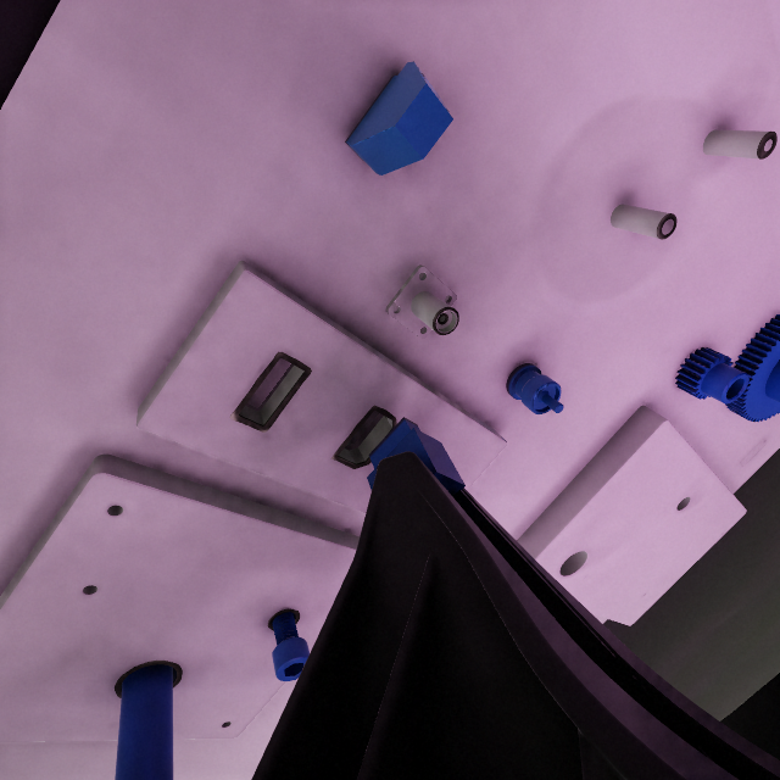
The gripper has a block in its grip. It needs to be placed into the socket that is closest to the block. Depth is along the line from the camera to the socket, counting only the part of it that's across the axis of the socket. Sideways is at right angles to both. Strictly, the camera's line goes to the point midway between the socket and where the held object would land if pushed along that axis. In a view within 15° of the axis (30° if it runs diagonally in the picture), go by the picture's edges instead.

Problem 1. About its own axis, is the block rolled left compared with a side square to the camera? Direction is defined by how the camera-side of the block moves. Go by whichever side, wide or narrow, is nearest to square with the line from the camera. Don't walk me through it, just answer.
Yes
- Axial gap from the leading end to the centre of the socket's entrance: 9.4 mm
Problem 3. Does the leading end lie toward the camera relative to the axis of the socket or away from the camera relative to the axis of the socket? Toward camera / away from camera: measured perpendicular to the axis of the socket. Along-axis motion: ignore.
Toward
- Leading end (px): [395, 440]
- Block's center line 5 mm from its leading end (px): [400, 451]
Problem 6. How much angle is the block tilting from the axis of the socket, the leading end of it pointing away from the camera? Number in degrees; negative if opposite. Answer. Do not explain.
-2.5
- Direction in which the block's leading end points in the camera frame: [-0.29, -0.57, 0.77]
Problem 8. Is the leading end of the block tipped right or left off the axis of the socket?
Right
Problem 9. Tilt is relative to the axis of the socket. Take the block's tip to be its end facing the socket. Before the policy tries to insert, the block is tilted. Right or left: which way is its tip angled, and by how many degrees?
Right, 7.0 degrees
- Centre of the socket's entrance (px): [367, 439]
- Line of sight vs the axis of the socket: 40.9°
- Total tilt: 7.4°
